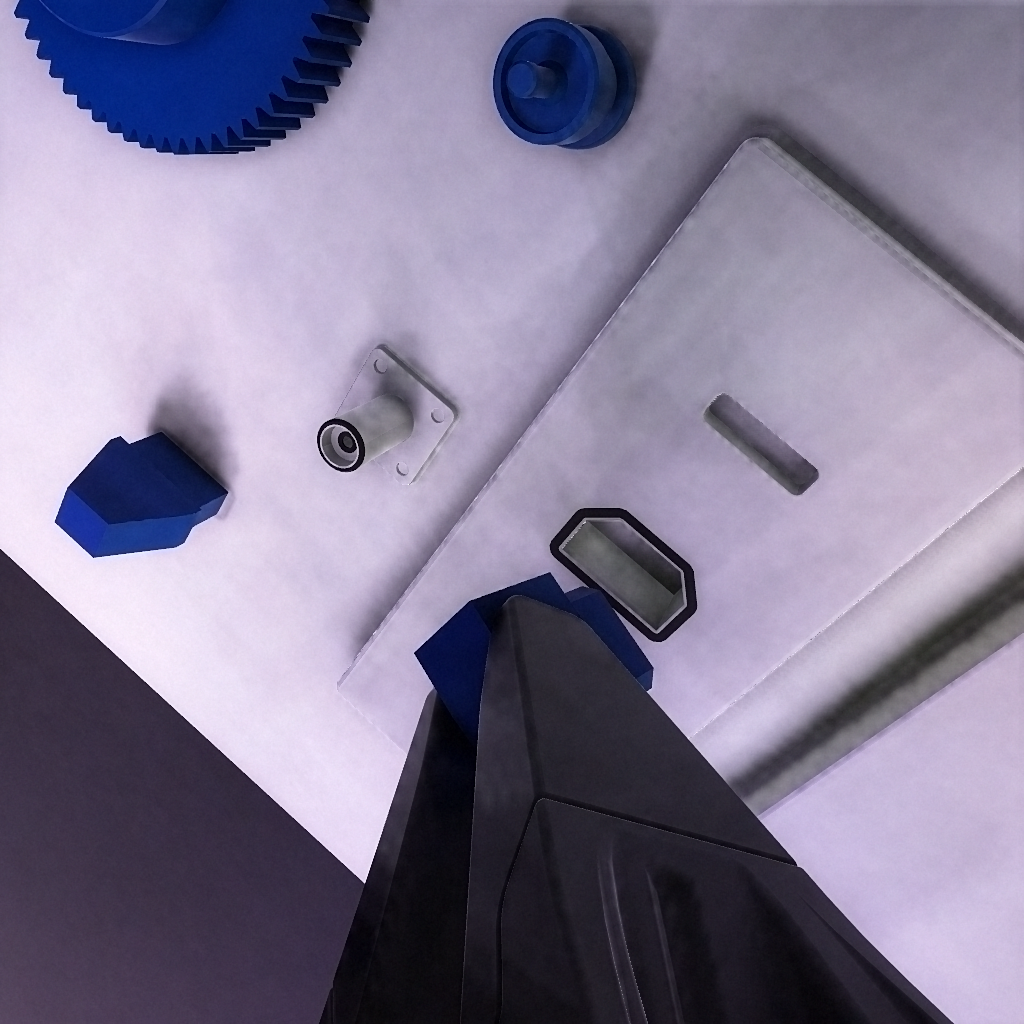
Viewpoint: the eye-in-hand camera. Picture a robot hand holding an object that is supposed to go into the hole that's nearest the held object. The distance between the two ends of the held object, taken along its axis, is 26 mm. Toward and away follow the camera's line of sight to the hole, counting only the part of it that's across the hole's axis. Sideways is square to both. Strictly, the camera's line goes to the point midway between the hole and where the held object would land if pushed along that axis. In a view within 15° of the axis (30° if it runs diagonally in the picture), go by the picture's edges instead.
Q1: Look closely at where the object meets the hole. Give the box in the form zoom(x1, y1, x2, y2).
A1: zoom(460, 490, 760, 790)
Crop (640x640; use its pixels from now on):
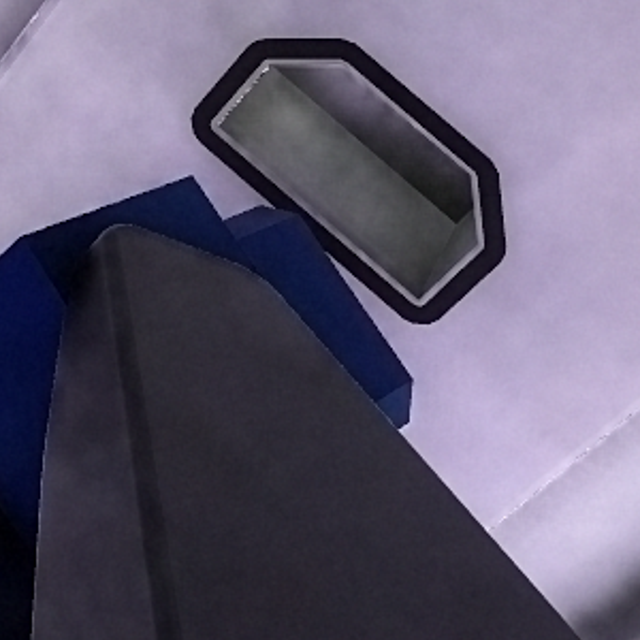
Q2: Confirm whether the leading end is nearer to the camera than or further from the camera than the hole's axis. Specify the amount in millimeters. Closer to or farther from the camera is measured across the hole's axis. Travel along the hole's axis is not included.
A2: 4.9 mm further
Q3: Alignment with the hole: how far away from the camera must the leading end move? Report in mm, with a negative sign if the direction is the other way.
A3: -4.9
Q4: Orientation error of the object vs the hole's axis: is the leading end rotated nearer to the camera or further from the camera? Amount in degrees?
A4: 4° further
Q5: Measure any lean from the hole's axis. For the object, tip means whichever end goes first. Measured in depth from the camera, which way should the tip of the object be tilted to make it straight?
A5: Toward the camera
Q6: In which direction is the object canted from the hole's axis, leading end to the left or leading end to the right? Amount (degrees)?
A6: 17° right
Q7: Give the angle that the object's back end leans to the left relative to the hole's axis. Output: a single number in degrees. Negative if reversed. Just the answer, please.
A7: 17
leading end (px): (314, 326)
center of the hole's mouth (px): (360, 167)
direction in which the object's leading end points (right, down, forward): [0.60, -0.15, 0.79]
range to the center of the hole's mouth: 12.6 cm
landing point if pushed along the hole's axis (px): (365, 241)
